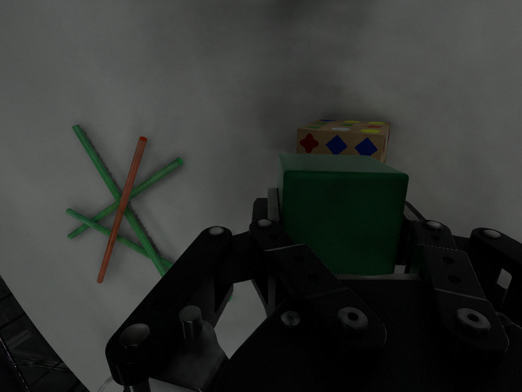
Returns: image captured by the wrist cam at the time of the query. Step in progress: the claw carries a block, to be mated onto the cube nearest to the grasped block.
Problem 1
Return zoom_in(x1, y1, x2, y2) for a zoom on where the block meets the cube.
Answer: zoom_in(200, 60, 420, 280)
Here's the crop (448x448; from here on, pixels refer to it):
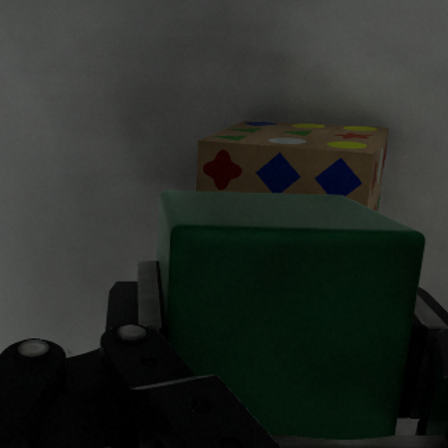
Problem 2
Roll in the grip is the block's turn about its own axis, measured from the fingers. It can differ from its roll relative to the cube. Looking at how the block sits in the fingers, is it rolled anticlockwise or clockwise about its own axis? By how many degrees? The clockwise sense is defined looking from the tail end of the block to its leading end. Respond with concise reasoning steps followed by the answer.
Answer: Across its leading end, its midline runs from (155, 279) to (334, 283)
Square in the fingers, that would run from (155, 281) to (334, 281)
So it's rolled about 1° clockwise
So: Clockwise, 1°
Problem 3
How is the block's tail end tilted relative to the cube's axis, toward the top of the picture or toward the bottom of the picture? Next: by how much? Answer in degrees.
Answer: Up, 5°
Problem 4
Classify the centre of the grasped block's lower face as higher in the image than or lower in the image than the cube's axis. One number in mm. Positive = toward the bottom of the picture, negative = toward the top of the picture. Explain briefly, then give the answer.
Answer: Leading end at (245, 281), cube at (274, 230)
Gap along the axis ≈ 32.6 mm
Pushed straight on, it lands at (271, 247)
Its miss has a component of 16.6 px toward the bottom of the picture
Scale that way ≈ 3.01 px/mm
Offset = 16.6 / 3.01 = 5.5 mm
So: 5.5
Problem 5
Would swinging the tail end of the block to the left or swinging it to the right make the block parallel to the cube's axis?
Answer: Left
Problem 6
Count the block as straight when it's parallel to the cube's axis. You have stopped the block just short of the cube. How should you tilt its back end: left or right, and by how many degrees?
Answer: Left, 25°
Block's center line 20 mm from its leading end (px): (259, 304)
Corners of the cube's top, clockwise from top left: (196, 140), (376, 151), (353, 322), (191, 295)
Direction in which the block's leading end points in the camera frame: [0.00, -0.28, 0.96]
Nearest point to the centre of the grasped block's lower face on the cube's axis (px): (248, 262)
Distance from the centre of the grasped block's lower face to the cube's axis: 5.5 mm
